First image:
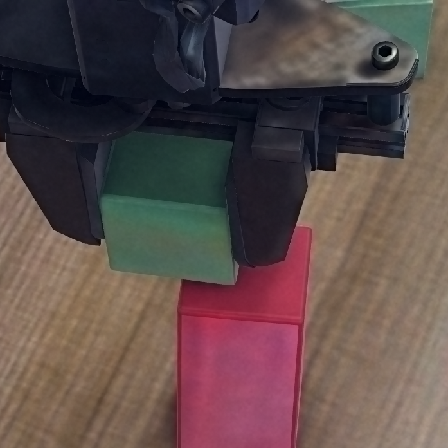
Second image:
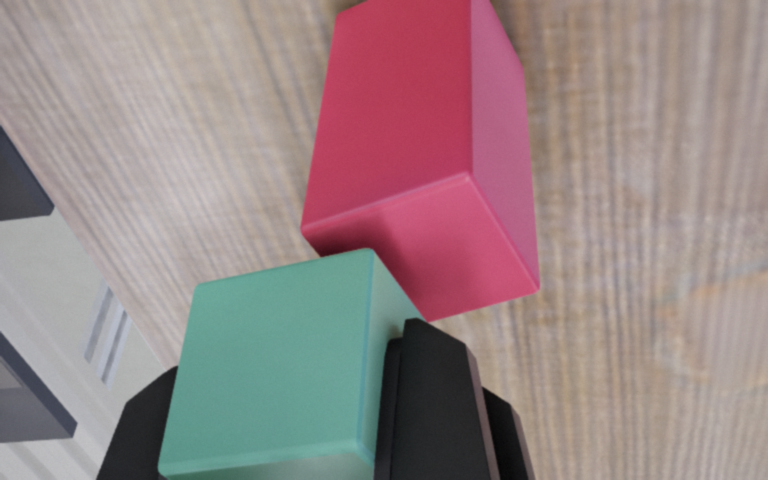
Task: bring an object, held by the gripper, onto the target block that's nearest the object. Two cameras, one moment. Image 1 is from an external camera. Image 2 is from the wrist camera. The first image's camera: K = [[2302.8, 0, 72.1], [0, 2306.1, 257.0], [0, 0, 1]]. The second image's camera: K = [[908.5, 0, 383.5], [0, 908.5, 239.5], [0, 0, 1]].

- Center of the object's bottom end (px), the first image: (183, 226)
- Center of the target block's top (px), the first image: (245, 266)
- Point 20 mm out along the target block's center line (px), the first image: (247, 210)
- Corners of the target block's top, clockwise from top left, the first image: (189, 213), (313, 223), (304, 321), (176, 310)
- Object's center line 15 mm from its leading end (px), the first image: (179, 189)
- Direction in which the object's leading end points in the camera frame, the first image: [0.10, 0.55, 0.83]
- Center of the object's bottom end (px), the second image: (324, 313)
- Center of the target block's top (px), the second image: (422, 264)
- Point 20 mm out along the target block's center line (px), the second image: (418, 369)
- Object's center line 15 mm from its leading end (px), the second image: (315, 401)
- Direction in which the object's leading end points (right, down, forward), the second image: [0.05, -0.81, 0.59]
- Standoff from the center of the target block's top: 8 mm
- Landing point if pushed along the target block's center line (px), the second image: (329, 275)
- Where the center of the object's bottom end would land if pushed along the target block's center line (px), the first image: (183, 248)
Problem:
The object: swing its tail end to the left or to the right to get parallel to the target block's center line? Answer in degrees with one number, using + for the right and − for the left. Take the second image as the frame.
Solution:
-1
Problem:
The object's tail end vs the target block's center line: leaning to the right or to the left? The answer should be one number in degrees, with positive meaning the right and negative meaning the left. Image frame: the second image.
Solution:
1
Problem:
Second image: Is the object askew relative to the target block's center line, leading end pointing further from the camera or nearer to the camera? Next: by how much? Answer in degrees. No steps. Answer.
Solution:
Nearer, 7°
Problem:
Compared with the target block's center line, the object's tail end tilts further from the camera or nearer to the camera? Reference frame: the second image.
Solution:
Further
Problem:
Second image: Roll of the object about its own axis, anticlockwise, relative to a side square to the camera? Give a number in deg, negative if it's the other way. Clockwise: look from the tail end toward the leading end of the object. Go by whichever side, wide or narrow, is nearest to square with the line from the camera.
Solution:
30
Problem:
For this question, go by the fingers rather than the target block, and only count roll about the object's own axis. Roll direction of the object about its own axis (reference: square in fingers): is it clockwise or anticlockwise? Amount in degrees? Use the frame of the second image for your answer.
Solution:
Clockwise, 1°
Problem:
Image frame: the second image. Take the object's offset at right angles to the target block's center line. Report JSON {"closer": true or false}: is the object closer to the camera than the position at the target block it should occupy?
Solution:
{"closer": false}
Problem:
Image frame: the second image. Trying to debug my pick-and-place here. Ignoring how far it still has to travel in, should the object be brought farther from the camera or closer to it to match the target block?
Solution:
Closer
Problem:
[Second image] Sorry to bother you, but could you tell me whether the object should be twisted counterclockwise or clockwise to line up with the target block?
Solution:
Counterclockwise
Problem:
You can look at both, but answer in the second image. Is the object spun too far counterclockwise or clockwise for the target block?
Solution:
Clockwise
